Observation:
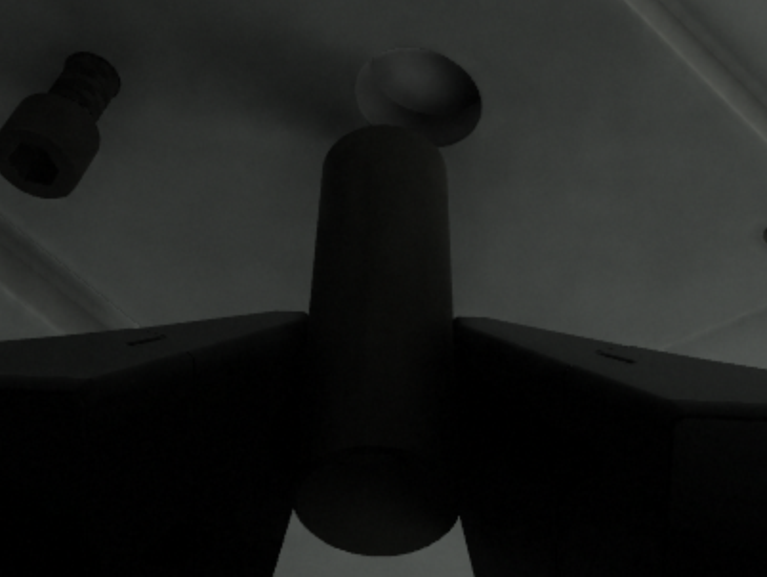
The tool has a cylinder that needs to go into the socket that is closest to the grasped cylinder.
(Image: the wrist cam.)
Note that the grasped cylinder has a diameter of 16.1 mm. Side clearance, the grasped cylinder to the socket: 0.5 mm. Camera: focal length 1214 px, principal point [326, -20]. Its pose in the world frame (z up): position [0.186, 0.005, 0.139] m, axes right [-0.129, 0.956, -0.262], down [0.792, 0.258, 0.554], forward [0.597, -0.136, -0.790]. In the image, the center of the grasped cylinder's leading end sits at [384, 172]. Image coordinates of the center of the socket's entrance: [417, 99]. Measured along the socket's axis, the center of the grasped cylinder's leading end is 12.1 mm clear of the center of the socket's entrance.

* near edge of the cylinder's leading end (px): [398, 123]
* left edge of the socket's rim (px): [357, 79]
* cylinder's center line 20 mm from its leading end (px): [381, 284]
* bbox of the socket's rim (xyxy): [356, 48, 480, 148]
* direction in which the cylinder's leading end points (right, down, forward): [0.06, -0.51, 0.86]
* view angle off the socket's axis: 41°
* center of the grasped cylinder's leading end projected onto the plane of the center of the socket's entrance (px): [404, 112]
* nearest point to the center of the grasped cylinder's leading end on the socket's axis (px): [398, 159]

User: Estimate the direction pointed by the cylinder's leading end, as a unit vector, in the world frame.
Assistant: [0.10, -0.19, -0.98]

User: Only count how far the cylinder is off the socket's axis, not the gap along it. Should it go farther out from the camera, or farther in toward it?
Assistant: Farther in toward the camera, 2.9 mm.

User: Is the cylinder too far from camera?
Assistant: Yes

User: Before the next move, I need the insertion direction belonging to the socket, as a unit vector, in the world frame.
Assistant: [0.00, 0.00, -1.00]

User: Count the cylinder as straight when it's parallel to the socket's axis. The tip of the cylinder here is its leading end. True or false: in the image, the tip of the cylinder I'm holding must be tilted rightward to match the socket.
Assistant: True

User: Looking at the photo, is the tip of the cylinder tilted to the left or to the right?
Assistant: To the left.

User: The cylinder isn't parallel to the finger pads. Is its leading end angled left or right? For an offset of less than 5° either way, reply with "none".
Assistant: none

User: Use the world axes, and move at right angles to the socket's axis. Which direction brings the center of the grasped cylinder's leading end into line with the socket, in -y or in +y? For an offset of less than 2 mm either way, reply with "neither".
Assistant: neither

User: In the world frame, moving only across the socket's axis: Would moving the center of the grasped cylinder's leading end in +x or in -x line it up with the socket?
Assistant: -x

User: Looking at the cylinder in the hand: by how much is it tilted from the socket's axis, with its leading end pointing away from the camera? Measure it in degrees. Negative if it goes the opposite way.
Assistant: 7
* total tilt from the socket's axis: 13°
